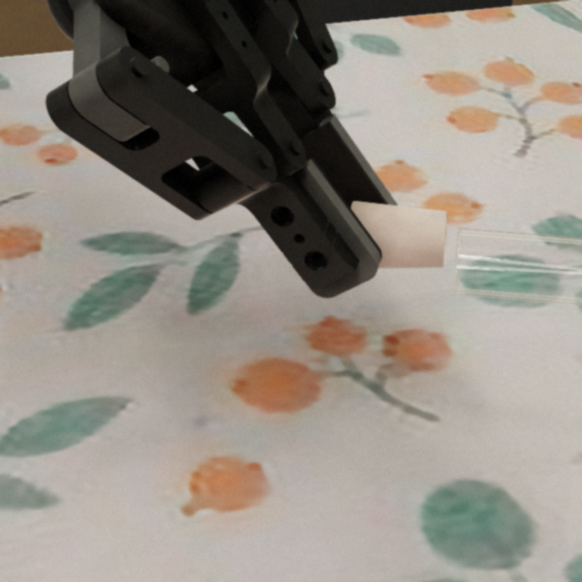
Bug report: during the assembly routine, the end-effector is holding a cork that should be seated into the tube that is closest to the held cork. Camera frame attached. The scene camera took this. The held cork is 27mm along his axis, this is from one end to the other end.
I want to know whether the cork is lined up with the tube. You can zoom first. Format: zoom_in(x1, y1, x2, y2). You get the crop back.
zoom_in(300, 120, 500, 320)
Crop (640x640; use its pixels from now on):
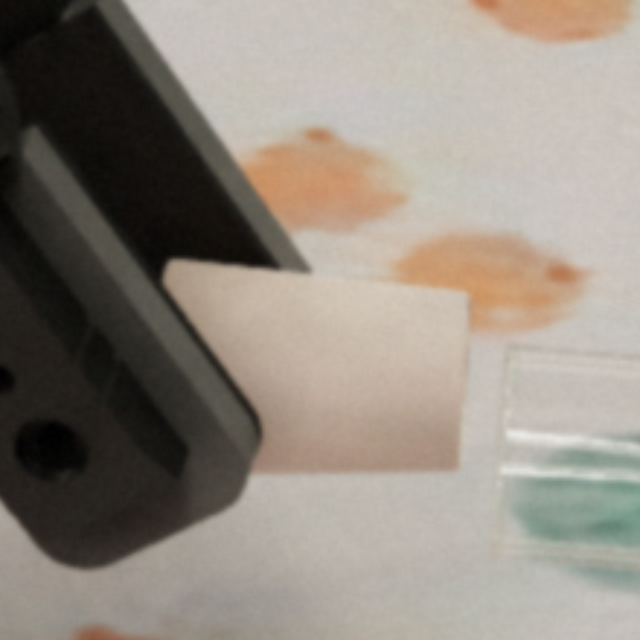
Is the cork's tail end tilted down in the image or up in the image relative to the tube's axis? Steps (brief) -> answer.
Leading end at x=466, y=382
20 mm back along its center line: x=240, y=371
If it were straight, that would be at x=240, y=364
The difference has a component of 7.1 px down in the image
At about 11.28 px/mm, that's 7.1 / 11.28 = 0.6 mm
Its tail end leans asin(0.6 / 20) = 2° that way, so its leading end points up in the image
Answer: down
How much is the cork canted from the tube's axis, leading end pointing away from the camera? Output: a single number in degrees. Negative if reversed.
-1
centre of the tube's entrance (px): x=496, y=451
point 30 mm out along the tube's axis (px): x=166, y=424
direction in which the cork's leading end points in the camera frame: [0.99, 0.05, -0.11]
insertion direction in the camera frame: [0.99, 0.08, -0.08]
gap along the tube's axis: 3.3 mm
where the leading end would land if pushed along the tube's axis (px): x=504, y=385
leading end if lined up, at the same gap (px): x=460, y=448
